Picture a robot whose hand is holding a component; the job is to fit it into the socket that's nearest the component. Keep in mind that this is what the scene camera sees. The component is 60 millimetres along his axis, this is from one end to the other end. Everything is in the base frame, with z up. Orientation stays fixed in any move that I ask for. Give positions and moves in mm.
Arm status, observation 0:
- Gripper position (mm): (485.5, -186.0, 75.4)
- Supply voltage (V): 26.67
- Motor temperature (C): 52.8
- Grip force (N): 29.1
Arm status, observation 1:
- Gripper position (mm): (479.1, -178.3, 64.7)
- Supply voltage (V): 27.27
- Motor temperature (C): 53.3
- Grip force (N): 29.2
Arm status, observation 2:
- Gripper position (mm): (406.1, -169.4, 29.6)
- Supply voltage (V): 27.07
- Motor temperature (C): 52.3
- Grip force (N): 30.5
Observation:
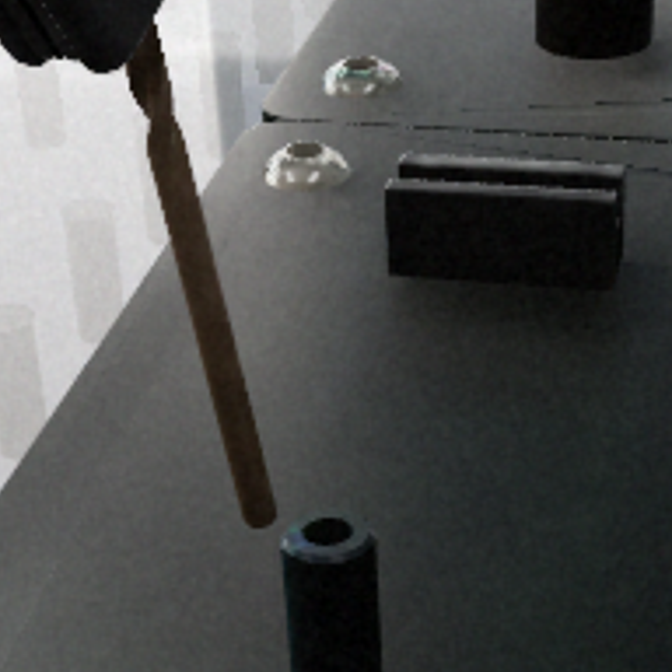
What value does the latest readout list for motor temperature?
52.3 C

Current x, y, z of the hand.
(406.1, -169.4, 29.6)

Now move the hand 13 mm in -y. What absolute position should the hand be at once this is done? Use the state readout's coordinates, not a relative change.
(406.1, -182.4, 29.6)
